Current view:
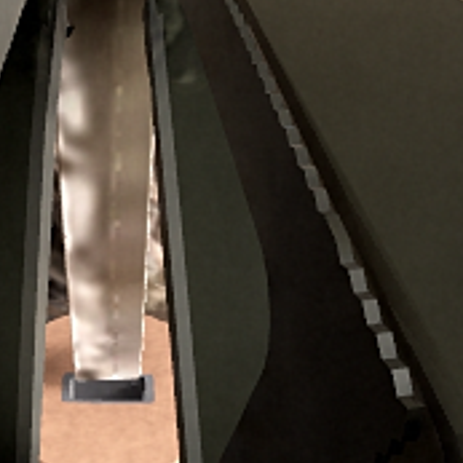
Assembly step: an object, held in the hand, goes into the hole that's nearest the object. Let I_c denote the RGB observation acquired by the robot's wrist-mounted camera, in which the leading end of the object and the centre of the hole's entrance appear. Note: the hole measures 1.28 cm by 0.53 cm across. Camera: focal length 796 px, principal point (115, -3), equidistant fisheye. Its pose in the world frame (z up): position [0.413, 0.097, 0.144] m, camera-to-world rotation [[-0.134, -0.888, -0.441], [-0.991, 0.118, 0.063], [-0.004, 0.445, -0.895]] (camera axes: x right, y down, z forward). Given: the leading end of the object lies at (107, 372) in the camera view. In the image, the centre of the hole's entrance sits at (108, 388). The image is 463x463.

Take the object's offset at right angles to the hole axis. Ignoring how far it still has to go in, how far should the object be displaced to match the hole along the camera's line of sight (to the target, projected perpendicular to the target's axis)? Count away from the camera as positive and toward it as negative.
+1.7 mm
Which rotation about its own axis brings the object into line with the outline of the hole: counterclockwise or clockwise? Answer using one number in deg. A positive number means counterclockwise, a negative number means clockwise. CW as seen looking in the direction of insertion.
-1
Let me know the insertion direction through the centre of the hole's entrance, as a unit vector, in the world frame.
[-0.99, 0.15, 0.00]
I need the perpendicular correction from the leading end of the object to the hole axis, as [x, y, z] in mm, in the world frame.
[0.0, -0.1, -1.7]
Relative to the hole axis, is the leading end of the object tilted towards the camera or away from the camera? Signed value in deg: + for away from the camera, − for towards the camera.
0
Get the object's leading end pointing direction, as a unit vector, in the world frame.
[-0.99, 0.13, 0.01]
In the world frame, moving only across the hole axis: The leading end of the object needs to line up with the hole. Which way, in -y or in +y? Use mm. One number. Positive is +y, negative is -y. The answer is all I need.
-0.1
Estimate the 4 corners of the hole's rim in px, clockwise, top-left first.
(71, 375), (145, 376), (146, 400), (69, 399)
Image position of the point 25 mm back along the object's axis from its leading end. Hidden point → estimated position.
(105, 269)
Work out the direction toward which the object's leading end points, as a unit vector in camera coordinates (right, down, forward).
[0.00, 0.90, 0.44]
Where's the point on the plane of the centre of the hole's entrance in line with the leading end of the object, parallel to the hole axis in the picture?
(107, 396)
